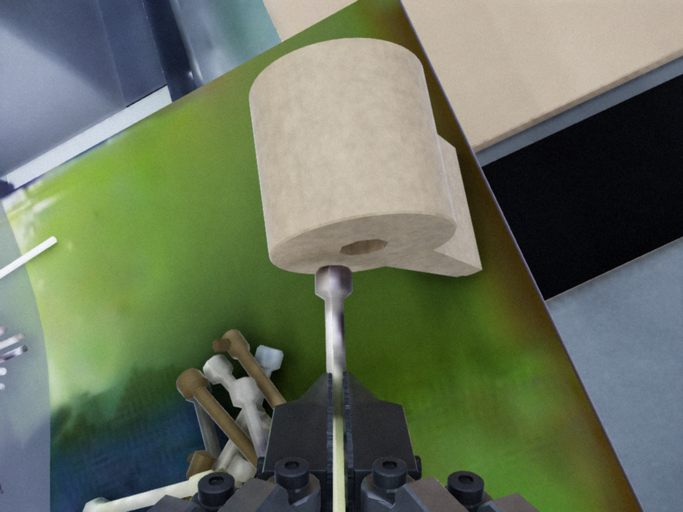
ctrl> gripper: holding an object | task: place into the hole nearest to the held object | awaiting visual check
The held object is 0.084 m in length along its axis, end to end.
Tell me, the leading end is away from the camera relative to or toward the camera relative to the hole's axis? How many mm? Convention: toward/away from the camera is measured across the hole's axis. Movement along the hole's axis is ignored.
Toward, 2.5 mm

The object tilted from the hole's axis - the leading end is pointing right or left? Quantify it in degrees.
Right, 7 degrees

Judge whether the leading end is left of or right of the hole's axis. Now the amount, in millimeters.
Left, 9.8 mm
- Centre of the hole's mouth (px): [363, 247]
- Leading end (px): [333, 268]
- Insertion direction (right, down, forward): [-0.15, -0.95, 0.27]
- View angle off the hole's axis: 74 degrees
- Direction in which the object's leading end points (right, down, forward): [-0.03, -0.96, 0.27]
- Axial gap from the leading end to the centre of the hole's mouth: 5.6 mm
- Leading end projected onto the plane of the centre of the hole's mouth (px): [330, 250]
